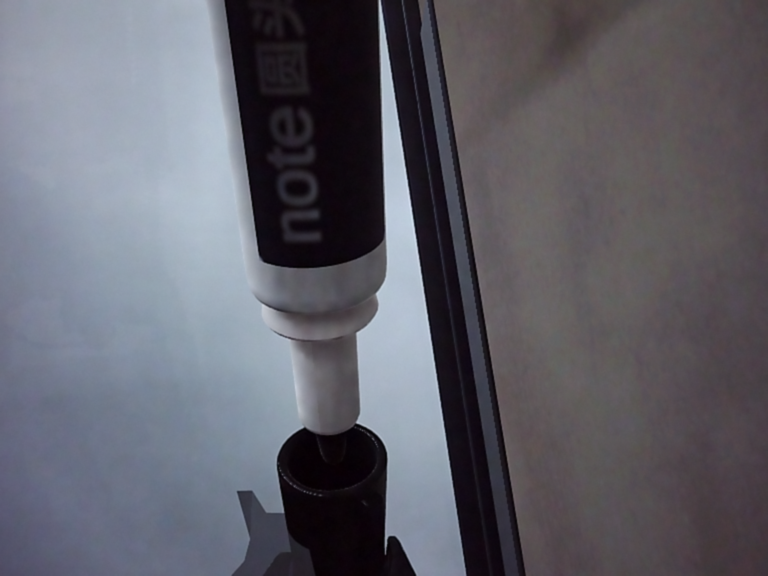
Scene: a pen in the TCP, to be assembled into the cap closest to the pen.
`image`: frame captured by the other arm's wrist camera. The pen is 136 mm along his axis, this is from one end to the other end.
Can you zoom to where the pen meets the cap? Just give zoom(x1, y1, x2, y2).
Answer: zoom(180, 236, 520, 576)
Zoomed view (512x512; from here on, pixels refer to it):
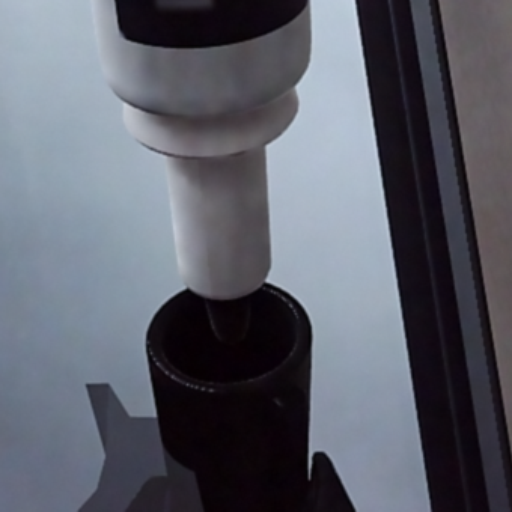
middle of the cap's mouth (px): (229, 330)
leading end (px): (231, 340)
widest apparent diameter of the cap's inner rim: 137 px
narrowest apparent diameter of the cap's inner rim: 94 px
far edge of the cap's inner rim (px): (226, 285)
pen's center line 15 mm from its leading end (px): (219, 194)
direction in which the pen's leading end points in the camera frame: [0.03, 0.86, 0.51]
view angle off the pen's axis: 47°
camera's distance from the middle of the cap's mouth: 10.1 cm
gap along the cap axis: 2 mm
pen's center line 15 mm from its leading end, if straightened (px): (224, 193)
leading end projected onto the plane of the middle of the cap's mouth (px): (232, 354)

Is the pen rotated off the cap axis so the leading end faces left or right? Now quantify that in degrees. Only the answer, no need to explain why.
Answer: 1° right

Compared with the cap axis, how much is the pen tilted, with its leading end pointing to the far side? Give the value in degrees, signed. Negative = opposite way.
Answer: 0

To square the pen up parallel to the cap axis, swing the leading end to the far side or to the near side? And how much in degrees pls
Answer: 0°

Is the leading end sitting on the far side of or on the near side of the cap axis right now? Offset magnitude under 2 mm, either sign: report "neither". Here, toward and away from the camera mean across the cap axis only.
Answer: near side

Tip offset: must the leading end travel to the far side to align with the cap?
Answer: yes
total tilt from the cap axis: 1°
